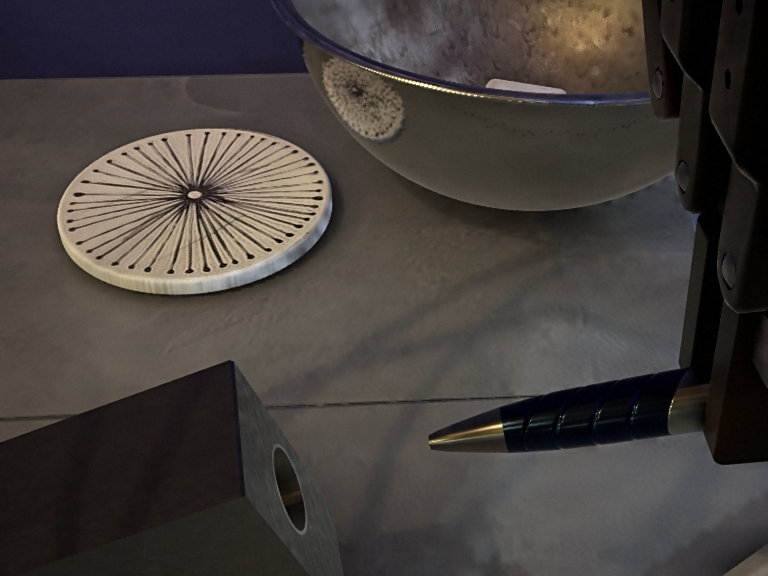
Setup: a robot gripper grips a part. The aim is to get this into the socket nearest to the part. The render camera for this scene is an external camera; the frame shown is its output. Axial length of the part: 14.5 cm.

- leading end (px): (430, 442)
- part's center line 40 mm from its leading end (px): (648, 405)
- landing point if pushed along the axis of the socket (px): (288, 491)
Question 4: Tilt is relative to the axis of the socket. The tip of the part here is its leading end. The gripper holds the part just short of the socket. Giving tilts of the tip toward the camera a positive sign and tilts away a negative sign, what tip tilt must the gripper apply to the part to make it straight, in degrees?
+4°
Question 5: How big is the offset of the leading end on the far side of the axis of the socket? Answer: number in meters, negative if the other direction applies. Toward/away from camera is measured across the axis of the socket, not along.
-0.0016
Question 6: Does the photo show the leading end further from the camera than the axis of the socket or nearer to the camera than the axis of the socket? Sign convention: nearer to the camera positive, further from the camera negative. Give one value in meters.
+0.0016
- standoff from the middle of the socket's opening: 0.0283 m
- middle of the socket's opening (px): (289, 488)
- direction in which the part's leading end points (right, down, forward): [-0.97, 0.19, 0.16]
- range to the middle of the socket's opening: 17.1 cm
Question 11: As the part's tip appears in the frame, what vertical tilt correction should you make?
Tip tilted down
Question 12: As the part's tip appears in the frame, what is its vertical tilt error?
Tip tilted up
